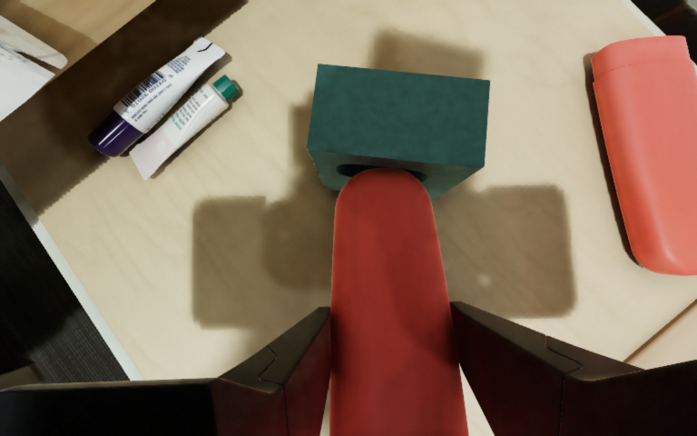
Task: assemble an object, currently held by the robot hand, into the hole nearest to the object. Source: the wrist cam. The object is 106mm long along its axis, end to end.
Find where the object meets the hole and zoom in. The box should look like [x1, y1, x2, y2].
[130, 6, 560, 436]
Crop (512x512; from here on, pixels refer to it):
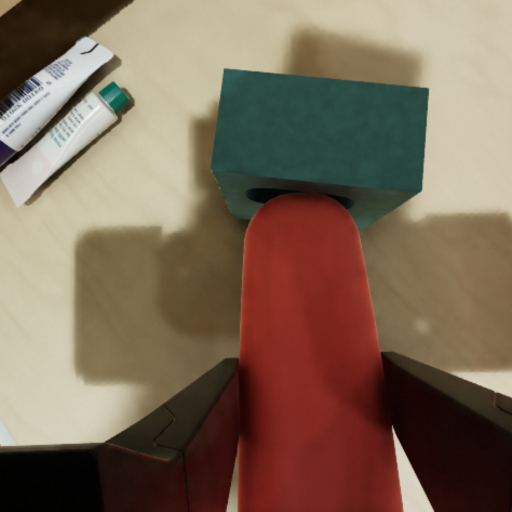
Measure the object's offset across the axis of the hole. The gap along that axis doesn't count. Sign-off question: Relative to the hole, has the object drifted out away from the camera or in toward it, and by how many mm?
In toward the camera, 7.5 mm
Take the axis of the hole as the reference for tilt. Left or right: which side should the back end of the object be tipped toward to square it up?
Left
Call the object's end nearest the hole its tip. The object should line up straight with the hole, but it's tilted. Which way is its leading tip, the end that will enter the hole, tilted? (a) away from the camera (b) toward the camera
a
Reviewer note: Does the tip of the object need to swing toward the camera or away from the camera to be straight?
The tip needs to swing 7° toward the camera.
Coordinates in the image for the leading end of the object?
(298, 197)
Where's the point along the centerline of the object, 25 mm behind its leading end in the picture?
(303, 276)
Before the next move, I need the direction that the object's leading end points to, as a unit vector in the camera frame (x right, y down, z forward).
[-0.04, -0.97, 0.23]
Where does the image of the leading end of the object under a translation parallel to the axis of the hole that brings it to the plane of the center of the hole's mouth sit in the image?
(298, 194)
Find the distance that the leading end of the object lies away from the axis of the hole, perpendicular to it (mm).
7.5
